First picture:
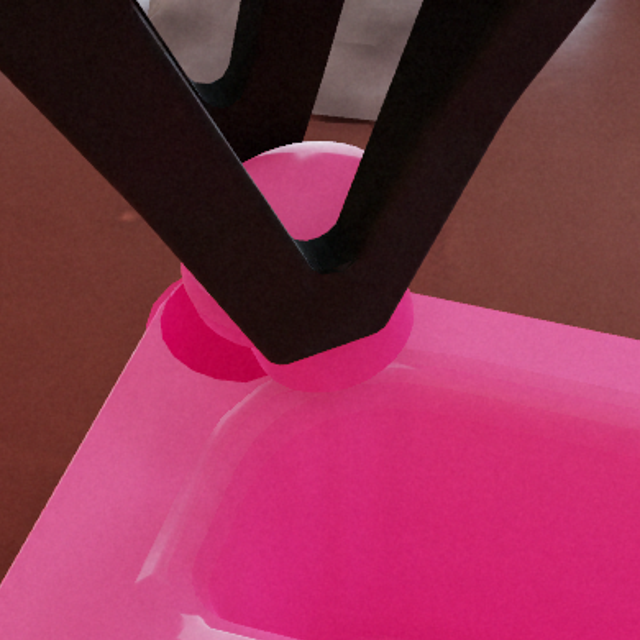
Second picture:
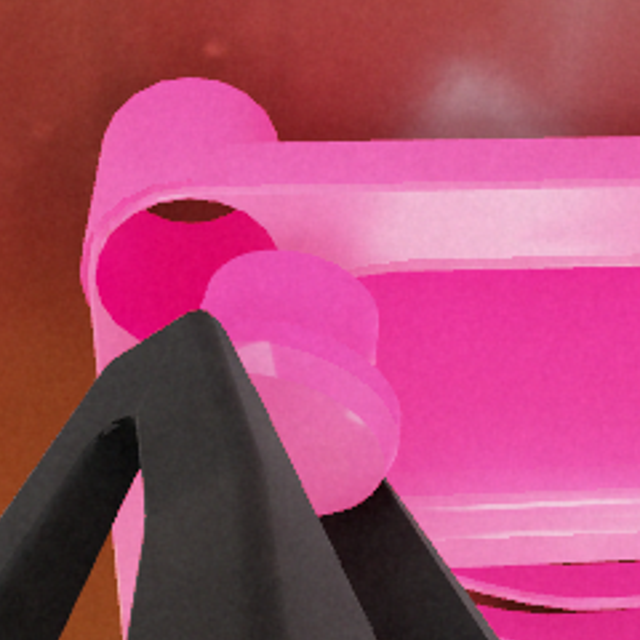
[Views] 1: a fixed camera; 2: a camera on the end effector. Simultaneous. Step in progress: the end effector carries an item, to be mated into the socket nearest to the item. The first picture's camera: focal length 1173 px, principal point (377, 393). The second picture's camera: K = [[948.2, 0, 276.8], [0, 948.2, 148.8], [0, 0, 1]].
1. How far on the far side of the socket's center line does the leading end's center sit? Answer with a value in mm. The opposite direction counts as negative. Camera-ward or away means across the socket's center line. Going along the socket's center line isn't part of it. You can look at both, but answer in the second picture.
3
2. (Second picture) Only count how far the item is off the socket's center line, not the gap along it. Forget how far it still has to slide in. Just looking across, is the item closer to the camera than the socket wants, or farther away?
farther away
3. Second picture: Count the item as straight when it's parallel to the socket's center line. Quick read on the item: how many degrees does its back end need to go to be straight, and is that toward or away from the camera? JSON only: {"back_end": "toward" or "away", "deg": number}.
{"back_end": "toward", "deg": 11}
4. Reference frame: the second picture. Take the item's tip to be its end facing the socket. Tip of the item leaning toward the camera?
Yes
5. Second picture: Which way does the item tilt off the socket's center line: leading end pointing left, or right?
right
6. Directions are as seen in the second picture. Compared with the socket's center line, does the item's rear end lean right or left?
left
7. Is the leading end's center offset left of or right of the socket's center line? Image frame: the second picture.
right
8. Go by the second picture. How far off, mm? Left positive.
-13 mm
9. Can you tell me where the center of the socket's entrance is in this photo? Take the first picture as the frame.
(247, 320)
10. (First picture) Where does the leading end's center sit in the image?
(333, 324)
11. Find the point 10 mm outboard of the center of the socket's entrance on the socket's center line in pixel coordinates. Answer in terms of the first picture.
(245, 264)
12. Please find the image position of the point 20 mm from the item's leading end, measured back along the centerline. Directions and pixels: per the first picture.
(289, 220)
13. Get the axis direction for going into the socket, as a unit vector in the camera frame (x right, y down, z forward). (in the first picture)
[-0.05, 0.69, 0.73]
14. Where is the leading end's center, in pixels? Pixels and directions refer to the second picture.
(291, 311)
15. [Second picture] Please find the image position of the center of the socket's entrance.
(189, 277)
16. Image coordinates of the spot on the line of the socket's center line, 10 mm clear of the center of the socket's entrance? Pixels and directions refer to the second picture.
(189, 328)
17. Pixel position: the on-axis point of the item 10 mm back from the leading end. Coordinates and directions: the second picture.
(277, 376)
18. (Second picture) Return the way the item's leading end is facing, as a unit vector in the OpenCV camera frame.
[0.18, -0.63, 0.76]
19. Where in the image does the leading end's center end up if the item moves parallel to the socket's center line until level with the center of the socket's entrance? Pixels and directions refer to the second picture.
(288, 288)
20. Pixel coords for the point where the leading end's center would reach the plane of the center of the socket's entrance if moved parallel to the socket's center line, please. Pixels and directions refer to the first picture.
(332, 350)
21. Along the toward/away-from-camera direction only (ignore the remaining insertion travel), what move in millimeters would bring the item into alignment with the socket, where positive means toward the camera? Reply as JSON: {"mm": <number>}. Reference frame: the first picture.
{"mm": -6}
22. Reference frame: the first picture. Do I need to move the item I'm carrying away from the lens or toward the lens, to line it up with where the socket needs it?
I need to move it away from the lens.
